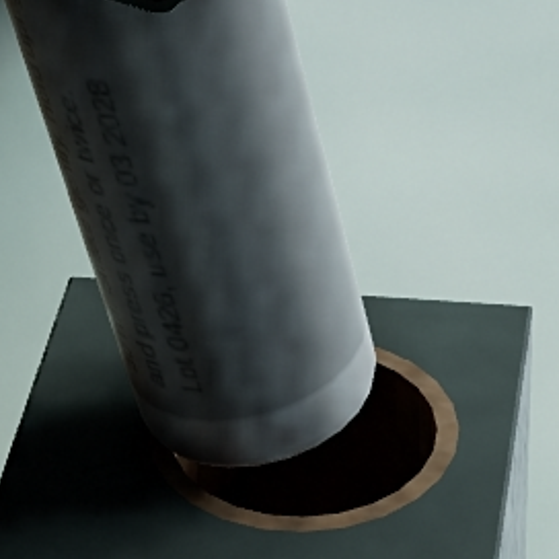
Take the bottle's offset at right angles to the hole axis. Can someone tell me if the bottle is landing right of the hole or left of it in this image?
It's landing left of it.
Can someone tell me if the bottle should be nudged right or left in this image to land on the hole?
It should be nudged right.
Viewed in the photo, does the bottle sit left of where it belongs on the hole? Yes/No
Yes
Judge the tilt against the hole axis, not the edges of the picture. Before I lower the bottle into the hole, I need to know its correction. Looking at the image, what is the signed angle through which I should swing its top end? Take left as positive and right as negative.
-11°
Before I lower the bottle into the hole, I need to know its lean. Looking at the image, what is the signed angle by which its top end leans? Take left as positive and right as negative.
11°
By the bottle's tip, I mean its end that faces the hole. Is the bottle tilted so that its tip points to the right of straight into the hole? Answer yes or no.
yes
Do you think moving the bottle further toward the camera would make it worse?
No
